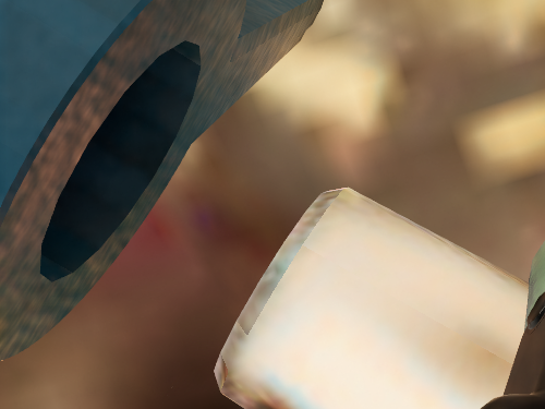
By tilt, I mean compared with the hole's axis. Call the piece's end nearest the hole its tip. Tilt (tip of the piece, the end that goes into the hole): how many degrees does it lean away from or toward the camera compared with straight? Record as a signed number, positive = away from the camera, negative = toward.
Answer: 3.0°

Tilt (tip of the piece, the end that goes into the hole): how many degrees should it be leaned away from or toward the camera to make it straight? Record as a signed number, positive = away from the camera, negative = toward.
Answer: -3.0°

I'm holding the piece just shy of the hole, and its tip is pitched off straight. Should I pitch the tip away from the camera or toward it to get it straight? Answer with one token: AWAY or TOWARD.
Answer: TOWARD

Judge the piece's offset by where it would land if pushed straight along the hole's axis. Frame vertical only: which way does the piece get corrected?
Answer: Toward the top

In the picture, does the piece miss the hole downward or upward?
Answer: It misses downward in the picture.
